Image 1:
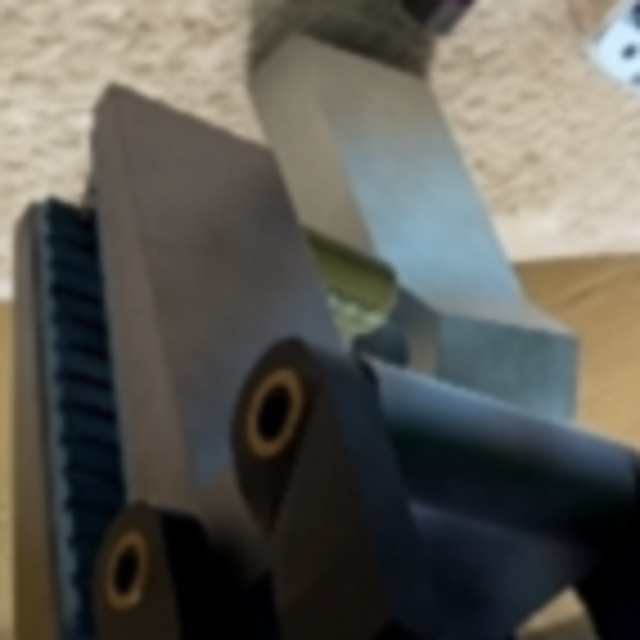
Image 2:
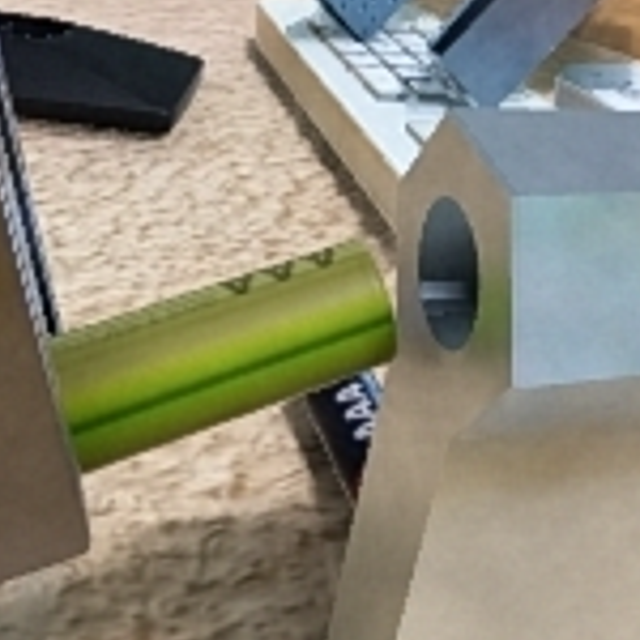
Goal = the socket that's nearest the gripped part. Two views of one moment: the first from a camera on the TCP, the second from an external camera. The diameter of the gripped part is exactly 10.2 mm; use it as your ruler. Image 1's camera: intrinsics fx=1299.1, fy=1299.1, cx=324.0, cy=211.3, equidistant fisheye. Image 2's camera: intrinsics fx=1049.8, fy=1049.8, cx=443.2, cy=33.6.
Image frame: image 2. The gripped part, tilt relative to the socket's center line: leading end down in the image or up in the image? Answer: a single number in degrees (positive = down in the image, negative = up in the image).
-14.8
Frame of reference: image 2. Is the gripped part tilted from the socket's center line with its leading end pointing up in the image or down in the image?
Up
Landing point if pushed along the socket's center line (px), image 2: [408, 295]
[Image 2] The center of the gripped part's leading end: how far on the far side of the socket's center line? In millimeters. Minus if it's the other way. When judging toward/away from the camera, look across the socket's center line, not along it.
8.3
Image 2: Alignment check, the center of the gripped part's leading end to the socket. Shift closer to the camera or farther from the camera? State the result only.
Closer
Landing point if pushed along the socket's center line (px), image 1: [389, 300]
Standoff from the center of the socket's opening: 2.5 mm
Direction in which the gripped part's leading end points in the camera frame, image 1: [0.80, 0.36, 0.47]
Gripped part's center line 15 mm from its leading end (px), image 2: [197, 360]
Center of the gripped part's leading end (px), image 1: [376, 297]
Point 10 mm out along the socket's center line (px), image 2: [320, 280]
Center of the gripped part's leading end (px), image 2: [379, 297]
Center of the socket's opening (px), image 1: [377, 360]
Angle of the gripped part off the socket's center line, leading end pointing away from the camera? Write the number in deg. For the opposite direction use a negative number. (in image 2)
-7.7
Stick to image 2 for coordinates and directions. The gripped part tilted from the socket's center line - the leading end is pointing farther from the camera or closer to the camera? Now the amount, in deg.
7.7° closer
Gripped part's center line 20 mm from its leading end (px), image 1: [254, 246]
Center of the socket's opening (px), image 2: [447, 272]
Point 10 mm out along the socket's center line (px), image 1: [325, 353]
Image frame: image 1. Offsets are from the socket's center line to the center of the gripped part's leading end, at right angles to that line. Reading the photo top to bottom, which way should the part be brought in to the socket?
Toward the bottom
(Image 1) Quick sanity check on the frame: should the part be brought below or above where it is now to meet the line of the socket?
Below
